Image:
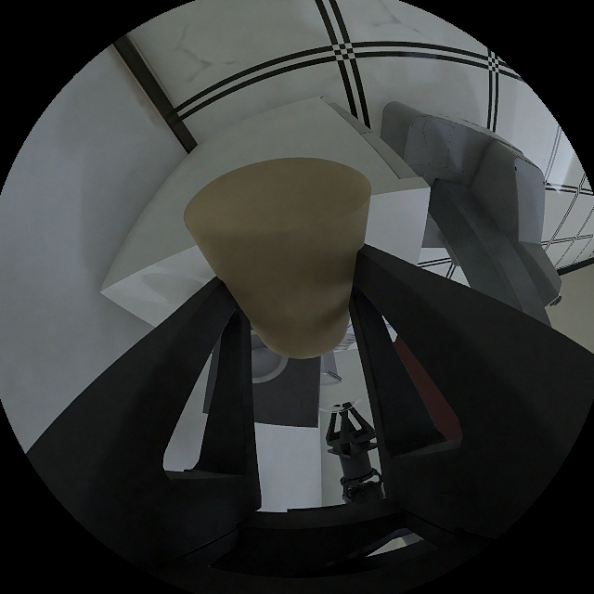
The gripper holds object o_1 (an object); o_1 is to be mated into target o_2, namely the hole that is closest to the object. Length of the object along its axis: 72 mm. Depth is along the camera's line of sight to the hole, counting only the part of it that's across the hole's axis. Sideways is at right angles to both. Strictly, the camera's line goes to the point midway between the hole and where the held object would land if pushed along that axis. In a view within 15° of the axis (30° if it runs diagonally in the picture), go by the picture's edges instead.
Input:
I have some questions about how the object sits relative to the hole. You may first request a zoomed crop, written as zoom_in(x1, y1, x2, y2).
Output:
zoom_in(170, 90, 510, 430)
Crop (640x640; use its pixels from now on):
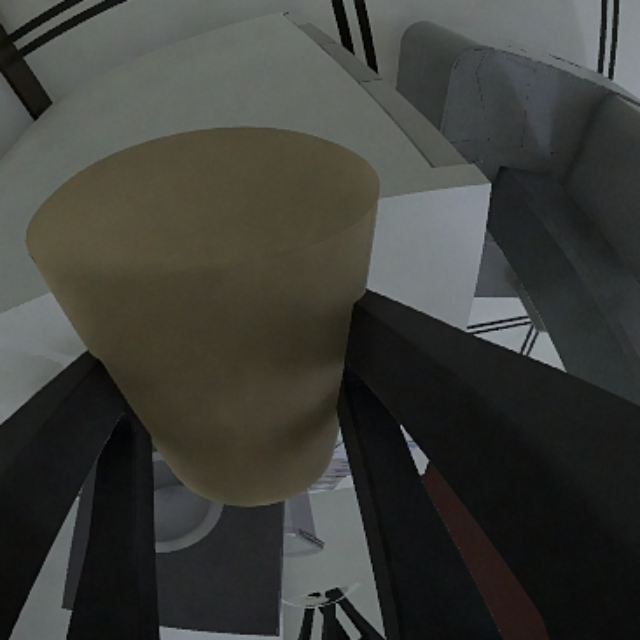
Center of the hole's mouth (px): x=157, y=500
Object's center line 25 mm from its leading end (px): x=239, y=390
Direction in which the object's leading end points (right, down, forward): [0.11, 0.53, 0.84]
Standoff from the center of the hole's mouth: 63 mm
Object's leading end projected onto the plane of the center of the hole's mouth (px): x=260, y=506
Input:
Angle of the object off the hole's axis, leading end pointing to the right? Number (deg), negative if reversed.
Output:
0
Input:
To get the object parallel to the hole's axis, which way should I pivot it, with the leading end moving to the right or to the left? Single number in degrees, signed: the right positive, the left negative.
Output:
0
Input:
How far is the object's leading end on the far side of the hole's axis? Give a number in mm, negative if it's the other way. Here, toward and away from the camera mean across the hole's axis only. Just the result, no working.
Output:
-25
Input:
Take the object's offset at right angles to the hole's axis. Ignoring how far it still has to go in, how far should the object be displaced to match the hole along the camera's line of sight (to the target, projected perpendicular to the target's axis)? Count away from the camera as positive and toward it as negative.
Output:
+25 mm
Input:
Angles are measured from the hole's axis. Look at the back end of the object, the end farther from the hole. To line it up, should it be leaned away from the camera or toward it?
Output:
Toward it
